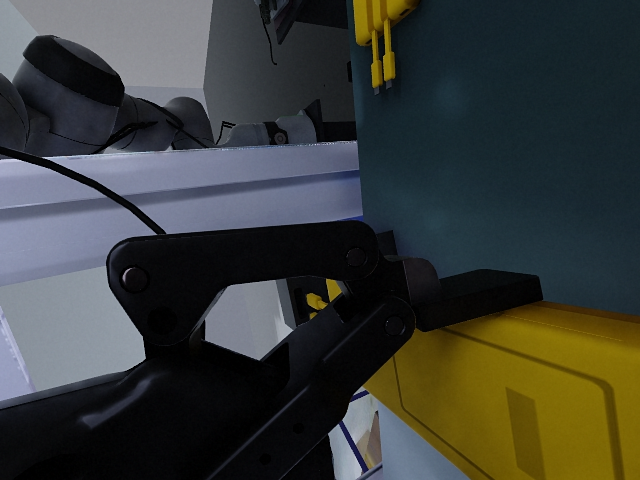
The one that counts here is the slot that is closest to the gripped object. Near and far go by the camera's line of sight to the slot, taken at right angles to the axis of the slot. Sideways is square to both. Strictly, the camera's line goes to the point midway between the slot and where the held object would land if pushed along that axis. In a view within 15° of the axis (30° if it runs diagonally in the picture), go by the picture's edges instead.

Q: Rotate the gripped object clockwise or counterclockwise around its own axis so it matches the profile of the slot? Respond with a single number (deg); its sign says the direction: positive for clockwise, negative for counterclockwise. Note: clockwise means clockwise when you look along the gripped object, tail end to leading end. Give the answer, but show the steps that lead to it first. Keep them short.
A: Across its leading end, its midline runs from (306, 293) to (311, 319)
Matched to the slot, that would run from (305, 293) to (311, 319)
So it's rolled about 1° clockwise
So: -1
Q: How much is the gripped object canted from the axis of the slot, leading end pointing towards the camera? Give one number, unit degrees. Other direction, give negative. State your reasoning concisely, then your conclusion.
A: Leading end at (308, 306)
50 mm back along its center line: (336, 322)
If it were straight, that would be at (336, 320)
The difference has a component of 1.2 px farther from the camera
At about 1.31 px/mm, that's 1.2 / 1.31 = 0.9 mm
Its tail end leans asin(0.9 / 50) = 1° that way, so its leading end points closer to the camera
So: 1
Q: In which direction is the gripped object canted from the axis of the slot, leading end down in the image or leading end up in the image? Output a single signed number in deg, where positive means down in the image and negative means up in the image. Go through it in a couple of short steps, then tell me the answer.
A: Leading end at (308, 306)
50 mm back along its center line: (336, 322)
If it were straight, that would be at (336, 320)
The difference has a component of 1.8 px down in the image
At about 1.55 px/mm, that's 1.8 / 1.55 = 1.2 mm
Its tail end leans asin(1.2 / 50) = 1° that way, so its leading end points up in the image
So: -1
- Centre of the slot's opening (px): (300, 303)
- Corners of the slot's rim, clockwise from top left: (293, 289), (301, 286), (307, 316), (299, 319)
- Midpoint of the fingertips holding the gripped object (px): (545, 389)
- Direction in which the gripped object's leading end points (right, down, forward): [-0.42, 0.03, 0.91]
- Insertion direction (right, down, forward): [-0.41, 0.06, 0.91]
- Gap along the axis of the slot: 12.2 mm
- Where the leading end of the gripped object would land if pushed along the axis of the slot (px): (303, 304)
